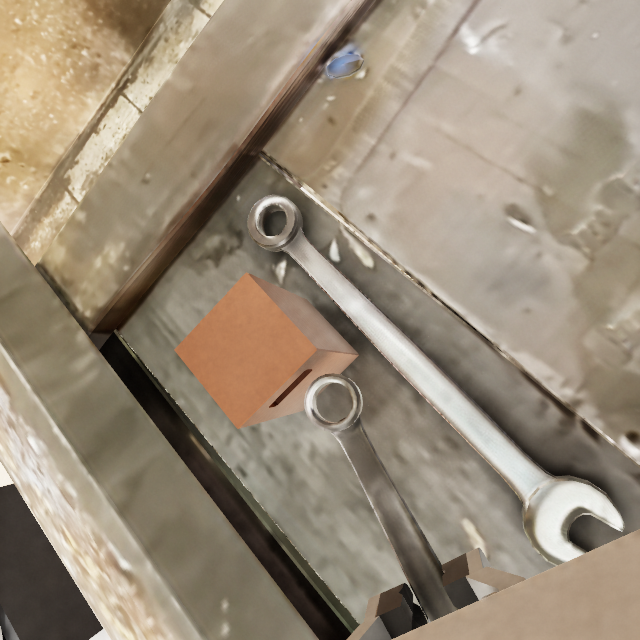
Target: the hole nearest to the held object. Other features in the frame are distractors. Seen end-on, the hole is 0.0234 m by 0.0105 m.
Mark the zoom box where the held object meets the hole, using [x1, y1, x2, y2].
[170, 250, 540, 620]
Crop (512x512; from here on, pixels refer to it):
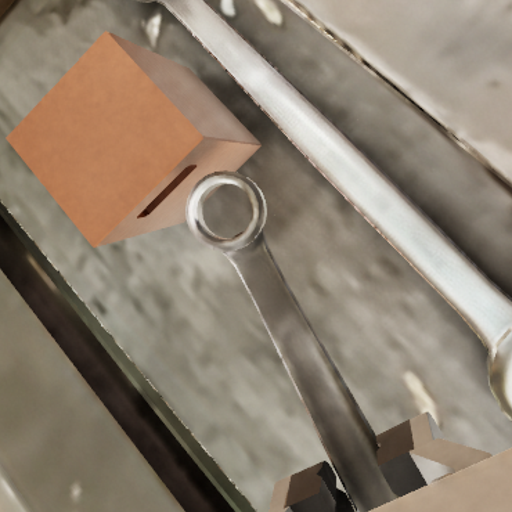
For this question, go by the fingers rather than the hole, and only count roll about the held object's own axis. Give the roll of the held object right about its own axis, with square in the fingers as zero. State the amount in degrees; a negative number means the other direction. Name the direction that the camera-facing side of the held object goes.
+6
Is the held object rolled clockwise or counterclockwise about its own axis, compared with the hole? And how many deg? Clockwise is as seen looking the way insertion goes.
clockwise, 7°
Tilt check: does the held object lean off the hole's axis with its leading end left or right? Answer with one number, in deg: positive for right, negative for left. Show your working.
Leading end at (207, 176)
50 mm back along its center line: (295, 340)
If it were straight, that would be at (331, 313)
The difference has a component of 44.5 px left
At about 3.77 px/mm, that's 44.5 / 3.77 = 11.8 mm
Its rear end leans asin(11.8 / 50) = 14° that way, so its leading end points right
Final answer: +14
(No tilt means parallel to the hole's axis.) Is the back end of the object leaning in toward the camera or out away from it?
away
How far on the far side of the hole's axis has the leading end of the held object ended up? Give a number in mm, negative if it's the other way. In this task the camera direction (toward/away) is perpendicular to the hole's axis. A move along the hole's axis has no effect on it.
-11.6
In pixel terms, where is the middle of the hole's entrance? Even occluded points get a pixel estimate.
(167, 191)
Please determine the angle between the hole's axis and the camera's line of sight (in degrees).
78°
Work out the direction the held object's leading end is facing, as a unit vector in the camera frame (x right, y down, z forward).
[-0.47, -0.84, 0.26]
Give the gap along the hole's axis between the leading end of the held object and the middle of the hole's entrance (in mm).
7.1 mm
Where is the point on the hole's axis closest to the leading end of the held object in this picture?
(182, 208)
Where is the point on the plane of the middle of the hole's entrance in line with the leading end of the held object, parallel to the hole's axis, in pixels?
(191, 158)
